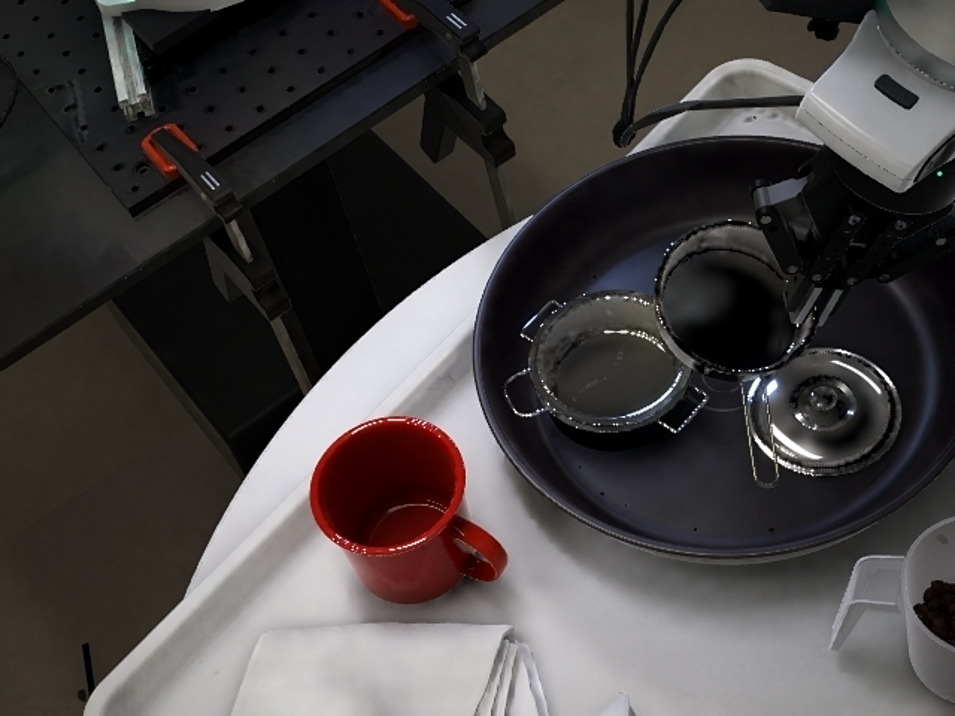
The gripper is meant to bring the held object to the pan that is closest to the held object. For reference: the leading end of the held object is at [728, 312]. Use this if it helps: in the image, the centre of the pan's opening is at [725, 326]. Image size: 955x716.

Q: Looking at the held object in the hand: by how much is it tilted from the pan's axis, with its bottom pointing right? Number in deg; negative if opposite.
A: -15

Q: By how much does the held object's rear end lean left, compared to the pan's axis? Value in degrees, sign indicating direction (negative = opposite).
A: -15

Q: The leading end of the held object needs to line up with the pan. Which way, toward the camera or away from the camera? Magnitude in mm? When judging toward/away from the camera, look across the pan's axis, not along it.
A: Away, 2.4 mm

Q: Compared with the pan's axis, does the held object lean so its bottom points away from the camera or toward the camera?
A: Away

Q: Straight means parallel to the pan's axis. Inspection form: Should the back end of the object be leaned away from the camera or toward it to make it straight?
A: The back end should be leaned 13° away from the camera.
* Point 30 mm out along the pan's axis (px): [723, 297]
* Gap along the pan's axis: 18.0 mm
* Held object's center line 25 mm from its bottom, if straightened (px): [726, 287]
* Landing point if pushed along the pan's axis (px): [728, 329]
